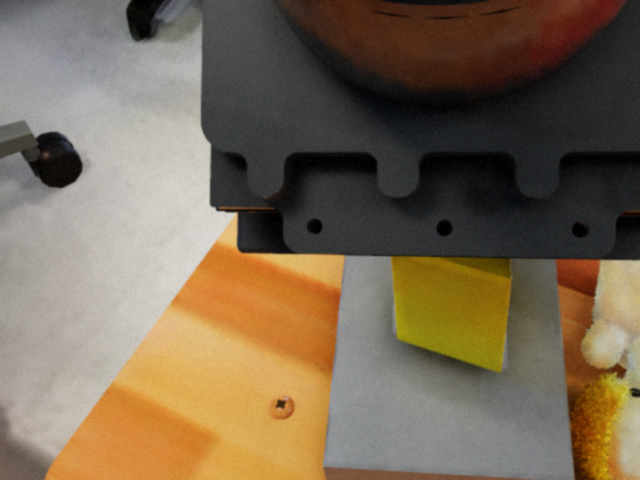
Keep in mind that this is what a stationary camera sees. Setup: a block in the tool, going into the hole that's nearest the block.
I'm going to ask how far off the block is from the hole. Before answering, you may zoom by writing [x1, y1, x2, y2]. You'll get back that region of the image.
[250, 120, 610, 480]
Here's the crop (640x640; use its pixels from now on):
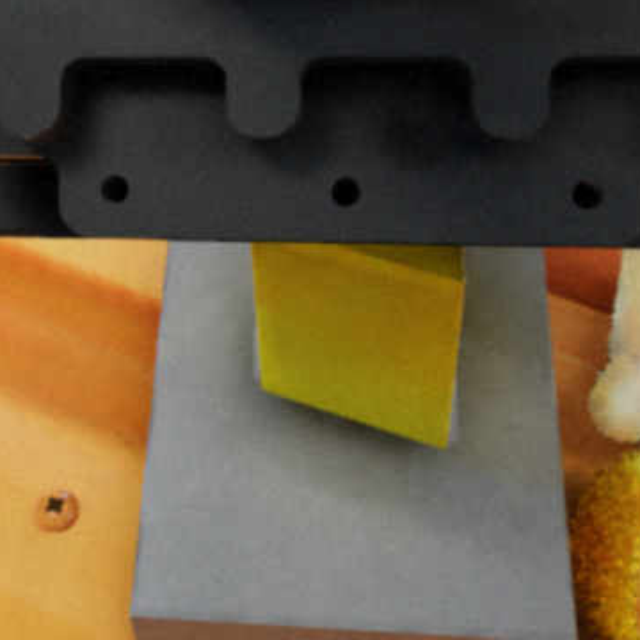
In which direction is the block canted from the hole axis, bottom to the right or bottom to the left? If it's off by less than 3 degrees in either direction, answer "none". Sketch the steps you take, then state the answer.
Bottom at (352, 313)
10 mm back along its center line: (353, 274)
If it were straight, that would be at (354, 277)
The difference has a component of 1.0 px to the left
At about 6.76 px/mm, that's 1.0 / 6.76 = 0.1 mm
Its top leans asin(0.1 / 10) = 1° that way, so its bottom points to the right
=> none
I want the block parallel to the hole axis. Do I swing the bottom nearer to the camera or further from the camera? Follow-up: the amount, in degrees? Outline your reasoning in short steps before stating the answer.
Bottom at (352, 313)
10 mm back along its center line: (353, 274)
If it were straight, that would be at (354, 277)
The difference has a component of 2.8 px further from the camera
At about 5.51 px/mm, that's 2.8 / 5.51 = 0.5 mm
Its top leans asin(0.5 / 10) = 3° that way, so its bottom points nearer to the camera
=> 3 degrees further
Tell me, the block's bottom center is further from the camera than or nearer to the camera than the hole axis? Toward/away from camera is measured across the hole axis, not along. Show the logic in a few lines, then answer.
Bottom at (352, 313), hole at (354, 294)
Gap along the axis ≈ 2.5 mm
Pushed straight in, it lands at (352, 322)
Its miss has a component of 28.1 px nearer to the camera
Scale that way ≈ 5.32 px/mm
Offset = 28.1 / 5.32 = 5.3 mm
=> Nearer
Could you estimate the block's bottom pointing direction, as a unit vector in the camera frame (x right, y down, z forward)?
[0.11, 0.64, 0.76]
